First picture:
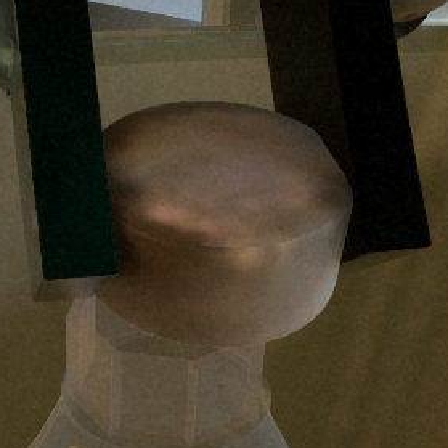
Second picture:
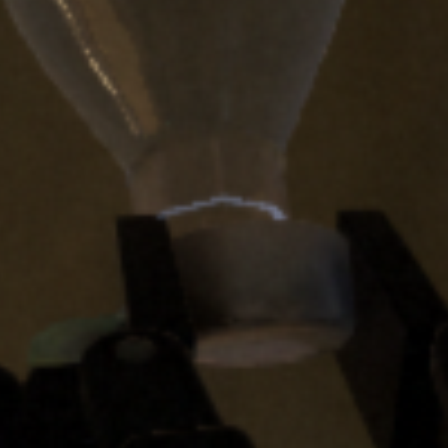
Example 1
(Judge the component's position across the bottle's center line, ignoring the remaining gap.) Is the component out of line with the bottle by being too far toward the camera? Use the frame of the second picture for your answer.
Yes
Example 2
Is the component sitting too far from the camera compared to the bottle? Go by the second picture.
No
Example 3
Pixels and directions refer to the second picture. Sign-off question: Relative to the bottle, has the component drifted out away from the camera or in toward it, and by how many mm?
In toward the camera, 1.6 mm
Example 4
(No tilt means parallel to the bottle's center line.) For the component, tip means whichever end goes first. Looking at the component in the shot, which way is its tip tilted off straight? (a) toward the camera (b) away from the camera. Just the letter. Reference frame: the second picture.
a
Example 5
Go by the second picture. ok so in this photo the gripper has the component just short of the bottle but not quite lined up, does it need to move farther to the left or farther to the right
farther to the left
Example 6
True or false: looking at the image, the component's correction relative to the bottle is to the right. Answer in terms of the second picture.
False
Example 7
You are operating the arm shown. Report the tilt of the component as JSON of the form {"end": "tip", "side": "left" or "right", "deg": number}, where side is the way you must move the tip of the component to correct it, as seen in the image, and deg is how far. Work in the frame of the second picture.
{"end": "tip", "side": "left", "deg": 3}
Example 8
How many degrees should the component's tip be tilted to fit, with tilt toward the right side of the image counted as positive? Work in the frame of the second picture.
-3°
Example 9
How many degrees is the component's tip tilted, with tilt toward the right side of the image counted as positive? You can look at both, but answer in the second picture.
3°
